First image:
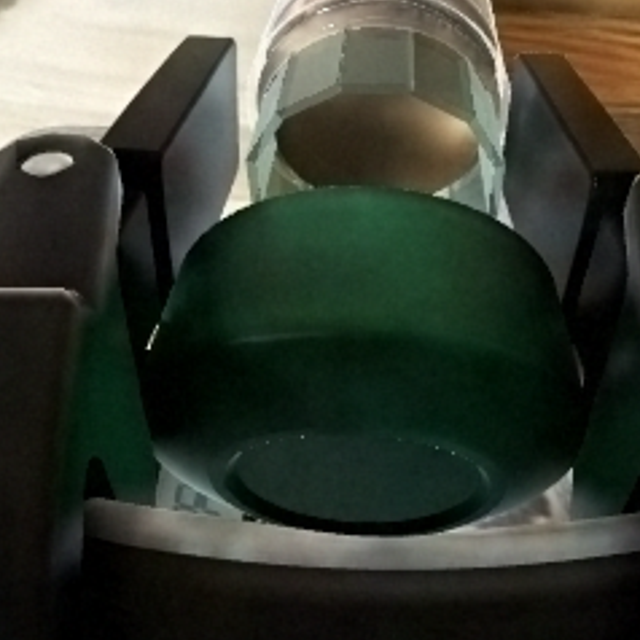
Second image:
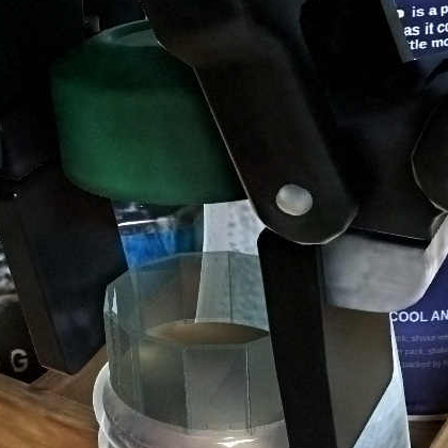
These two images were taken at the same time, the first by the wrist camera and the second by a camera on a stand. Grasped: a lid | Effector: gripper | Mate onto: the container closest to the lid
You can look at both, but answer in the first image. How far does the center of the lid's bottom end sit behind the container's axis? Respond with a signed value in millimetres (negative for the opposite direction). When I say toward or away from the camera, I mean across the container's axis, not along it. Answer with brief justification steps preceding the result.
The first image: leading end at [365, 324], container at [374, 190]
The second image: leading end at [194, 157], container at [209, 295]
Let g be the gap along the axis, d the offset away from the first image's camera, and s the offset to the right in the first image
s ≈ -0.3 mm
In the first image it looks 14.2 mm out along the axis: 0.66 g + 0.75 d = 14.2
In the second image it looks 20.5 mm out along the axis: 0.89 g + 0.4 d + 0.23 s = 20.5
Solving: g = 24.2 mm, d = -2.3 mm
Answer: -2.3
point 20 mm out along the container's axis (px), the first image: [369, 308]
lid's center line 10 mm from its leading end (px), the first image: [361, 405]
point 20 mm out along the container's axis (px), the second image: [203, 178]
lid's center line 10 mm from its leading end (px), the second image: [191, 92]
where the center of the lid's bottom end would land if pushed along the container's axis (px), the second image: [202, 302]
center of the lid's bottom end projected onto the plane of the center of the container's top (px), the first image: [373, 175]
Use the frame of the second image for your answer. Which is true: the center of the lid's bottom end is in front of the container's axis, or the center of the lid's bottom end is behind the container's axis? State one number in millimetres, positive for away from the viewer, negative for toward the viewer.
-2.4
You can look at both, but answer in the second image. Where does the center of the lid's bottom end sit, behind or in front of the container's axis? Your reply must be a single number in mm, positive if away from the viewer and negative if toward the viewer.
-2.4
